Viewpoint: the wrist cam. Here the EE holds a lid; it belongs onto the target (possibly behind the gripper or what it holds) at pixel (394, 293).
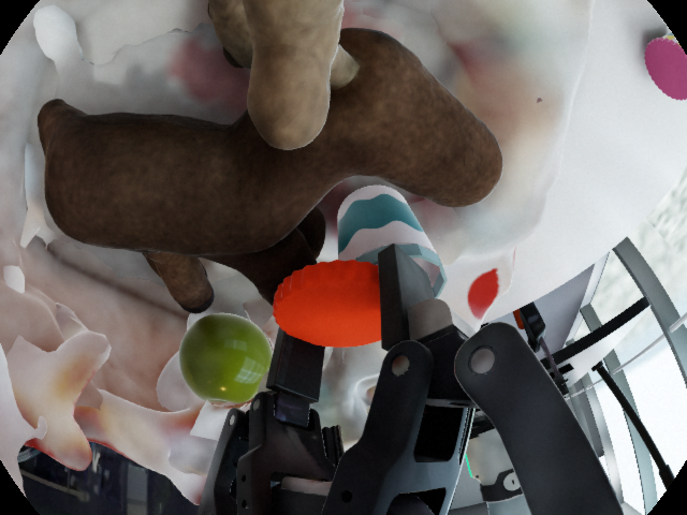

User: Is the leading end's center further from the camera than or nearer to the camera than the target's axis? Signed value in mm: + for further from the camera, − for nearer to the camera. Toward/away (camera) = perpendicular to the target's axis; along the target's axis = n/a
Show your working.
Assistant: Leading end at (342, 303), target at (394, 293)
Gap along the axis ≈ 4.4 mm
Pushed straight on, it lands at (341, 293)
Its miss has a component of 9.3 px nearer to the camera
Scale that way ≈ 1.41 px/mm
Offset = 9.3 / 1.41 = 6.6 mm
Answer: -6.6
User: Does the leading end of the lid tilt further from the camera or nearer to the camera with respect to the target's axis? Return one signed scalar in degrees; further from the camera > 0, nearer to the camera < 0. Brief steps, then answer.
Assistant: Leading end at (342, 303)
10 mm back along its center line: (343, 326)
If it were straight, that would be at (345, 325)
The difference has a component of 0.1 px further from the camera
At about 1.34 px/mm, that's 0.1 / 1.34 = 0.1 mm
Its rear end leans asin(0.1 / 10) = 1° that way, so its leading end points nearer to the camera
Answer: -1
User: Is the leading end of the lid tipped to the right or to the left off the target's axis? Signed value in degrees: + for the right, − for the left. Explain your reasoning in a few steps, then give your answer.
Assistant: Leading end at (342, 303)
10 mm back along its center line: (343, 326)
If it were straight, that would be at (345, 325)
The difference has a component of 2.0 px to the left
At about 2.74 px/mm, that's 2.0 / 2.74 = 0.7 mm
Its rear end leans asin(0.7 / 10) = 4° that way, so its leading end points to the right
Answer: 4
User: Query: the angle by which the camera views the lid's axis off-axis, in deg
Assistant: 58°
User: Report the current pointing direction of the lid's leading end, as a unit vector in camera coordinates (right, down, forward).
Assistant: [-0.03, -0.74, 0.67]
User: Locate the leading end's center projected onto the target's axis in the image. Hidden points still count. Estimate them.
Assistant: (396, 301)
